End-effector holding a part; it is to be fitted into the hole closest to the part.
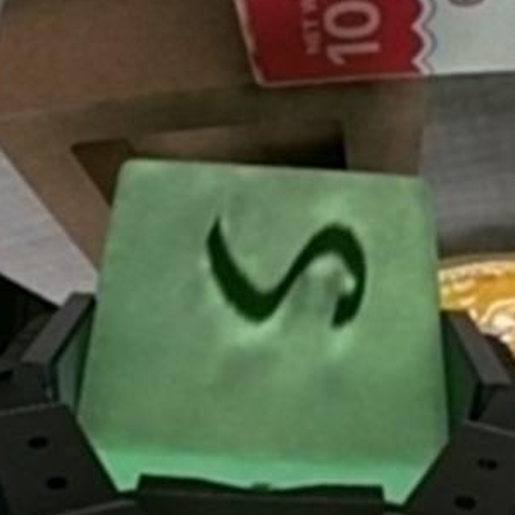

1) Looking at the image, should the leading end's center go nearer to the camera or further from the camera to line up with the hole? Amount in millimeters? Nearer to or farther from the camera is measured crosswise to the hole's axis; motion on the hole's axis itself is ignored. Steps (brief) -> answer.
Leading end at [272, 249], hole at [226, 195]
Gap along the axis ≈ 24.8 mm
Pushed straight in, it lands at [269, 168]
Its miss has a component of 25.4 px nearer to the camera
Scale that way ≈ 1.76 px/mm
Offset = 25.4 / 1.76 = 14.4 mm
=> Further, 14.4 mm
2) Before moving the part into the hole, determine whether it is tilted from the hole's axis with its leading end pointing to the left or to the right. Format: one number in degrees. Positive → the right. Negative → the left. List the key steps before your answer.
Leading end at [272, 249]
50 mm back along its center line: [264, 429]
If it were straight, that would be at [279, 439]
The difference has a component of 15.7 px to the left
At about 4.28 px/mm, that's 15.7 / 4.28 = 3.7 mm
Its rear end leans asin(3.7 / 50) = 4° that way, so its leading end points to the right
=> +4
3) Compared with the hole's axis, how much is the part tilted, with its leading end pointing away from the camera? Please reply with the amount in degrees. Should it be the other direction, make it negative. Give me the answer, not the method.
+10
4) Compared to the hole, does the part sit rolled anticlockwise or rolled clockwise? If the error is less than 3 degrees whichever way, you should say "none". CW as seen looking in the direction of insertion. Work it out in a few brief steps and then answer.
Across its leading end, its midline runs from [137, 241] to [407, 258]
Matched to the hole, that would run from [140, 254] to [410, 245]
So it's rolled about 9° clockwise
=> Clockwise
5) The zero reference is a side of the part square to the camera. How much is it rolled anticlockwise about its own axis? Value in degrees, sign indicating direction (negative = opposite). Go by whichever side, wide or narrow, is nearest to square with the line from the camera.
-1
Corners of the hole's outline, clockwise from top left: [67, 144], [347, 115], [353, 236], [138, 253]
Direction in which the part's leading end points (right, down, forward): [0.05, -0.82, 0.57]
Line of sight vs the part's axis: 55 degrees
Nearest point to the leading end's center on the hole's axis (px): [226, 272]
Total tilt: 11 degrees
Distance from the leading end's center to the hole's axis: 19.1 mm
